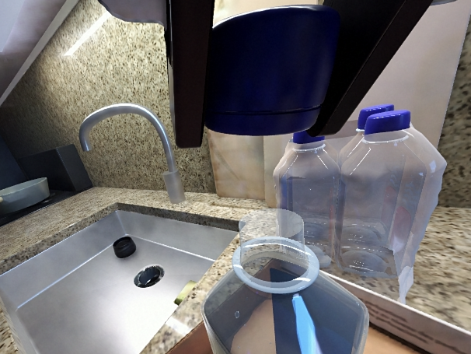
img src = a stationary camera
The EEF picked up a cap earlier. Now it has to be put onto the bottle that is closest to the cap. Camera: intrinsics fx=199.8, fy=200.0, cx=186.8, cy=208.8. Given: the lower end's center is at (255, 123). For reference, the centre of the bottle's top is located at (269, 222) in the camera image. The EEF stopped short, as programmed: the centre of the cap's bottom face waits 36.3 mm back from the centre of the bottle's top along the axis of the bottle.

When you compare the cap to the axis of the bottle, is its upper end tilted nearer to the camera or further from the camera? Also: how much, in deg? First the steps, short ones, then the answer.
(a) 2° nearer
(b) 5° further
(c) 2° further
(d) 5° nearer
If it were straight, the cap would be seen about 84° from end-on
It's seen about 79° from end-on
Its upper end leans 84 - 79 = 5° nearer to the camera, so its lower end points further from the camera
Answer: d
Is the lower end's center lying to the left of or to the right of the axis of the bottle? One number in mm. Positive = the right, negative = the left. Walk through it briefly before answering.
Lower end at (255, 123), bottle at (269, 222)
Gap along the axis ≈ 36.3 mm
Pushed straight on, it lands at (264, 228)
Its miss has a component of 5.9 px to the left
Scale that way ≈ 2.87 px/mm
Offset = 5.9 / 2.87 = 2.1 mm
Answer: -2.1
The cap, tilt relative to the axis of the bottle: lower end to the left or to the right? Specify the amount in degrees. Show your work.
Lower end at (255, 123)
20 mm back along its center line: (266, 33)
If it were straight, that would be at (248, 39)
The difference has a component of 18.7 px to the right
At about 4.6 px/mm, that's 18.7 / 4.6 = 4.1 mm
Its upper end leans asin(4.1 / 20) = 12° that way, so its lower end points to the left
Answer: 12° left
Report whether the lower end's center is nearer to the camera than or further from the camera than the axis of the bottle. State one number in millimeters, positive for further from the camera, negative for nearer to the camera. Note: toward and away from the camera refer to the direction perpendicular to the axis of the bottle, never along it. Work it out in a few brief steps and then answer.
Lower end at (255, 123), bottle at (269, 222)
Gap along the axis ≈ 36.3 mm
Pushed straight on, it lands at (264, 228)
Its miss has a component of 6.0 px nearer to the camera
Scale that way ≈ 1.43 px/mm
Offset = 6.0 / 1.43 = 4.2 mm
Answer: -4.2
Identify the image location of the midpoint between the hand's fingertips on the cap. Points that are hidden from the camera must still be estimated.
(248, 125)
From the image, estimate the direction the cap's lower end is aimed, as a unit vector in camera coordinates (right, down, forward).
[0.06, 0.84, 0.55]
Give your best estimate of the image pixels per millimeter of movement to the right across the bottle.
2.8
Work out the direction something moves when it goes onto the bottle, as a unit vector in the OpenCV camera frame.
[0.23, 0.88, 0.41]
